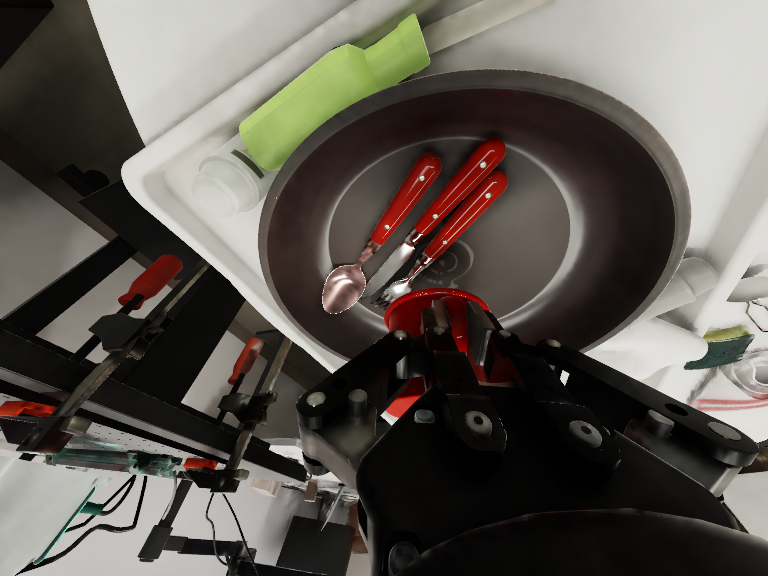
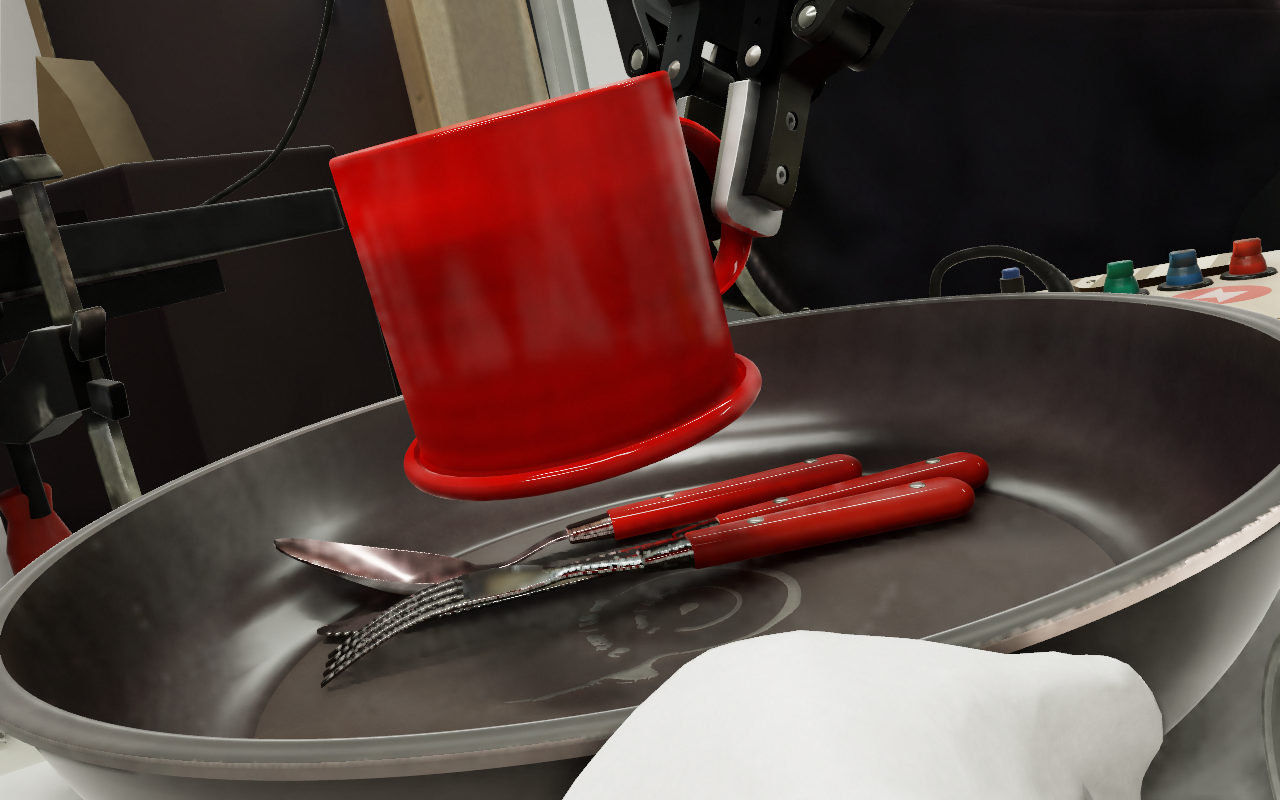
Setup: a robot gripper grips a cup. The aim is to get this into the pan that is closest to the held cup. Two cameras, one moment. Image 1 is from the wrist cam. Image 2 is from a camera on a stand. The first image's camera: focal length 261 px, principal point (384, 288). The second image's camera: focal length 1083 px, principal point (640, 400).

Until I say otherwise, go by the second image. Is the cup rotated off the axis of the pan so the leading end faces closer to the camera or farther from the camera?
farther

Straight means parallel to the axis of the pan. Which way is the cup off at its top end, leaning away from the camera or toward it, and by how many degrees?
Toward the camera, 5.0°

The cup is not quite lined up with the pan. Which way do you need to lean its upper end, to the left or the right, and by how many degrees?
To the right, 3.6°

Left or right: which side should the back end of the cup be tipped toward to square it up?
Right

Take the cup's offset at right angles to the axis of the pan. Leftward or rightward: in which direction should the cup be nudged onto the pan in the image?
Rightward

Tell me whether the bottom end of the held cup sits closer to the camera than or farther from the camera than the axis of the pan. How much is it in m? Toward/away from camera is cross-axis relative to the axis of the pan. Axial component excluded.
closer, 0.006 m
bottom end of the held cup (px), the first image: (435, 317)
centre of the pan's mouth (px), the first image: (441, 303)
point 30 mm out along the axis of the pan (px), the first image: (442, 331)
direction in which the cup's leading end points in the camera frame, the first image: [0.08, -0.78, 0.61]
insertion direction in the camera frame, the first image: [0.11, -0.72, 0.69]
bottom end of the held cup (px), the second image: (586, 426)
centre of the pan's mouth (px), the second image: (638, 431)
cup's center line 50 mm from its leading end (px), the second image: (532, 235)
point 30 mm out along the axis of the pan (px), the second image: (615, 319)
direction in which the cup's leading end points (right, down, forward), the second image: [0.25, 0.93, 0.29]
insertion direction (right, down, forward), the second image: [0.19, 0.96, 0.20]
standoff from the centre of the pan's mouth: 0.005 m
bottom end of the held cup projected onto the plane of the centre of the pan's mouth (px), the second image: (590, 446)
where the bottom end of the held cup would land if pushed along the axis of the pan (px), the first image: (435, 312)
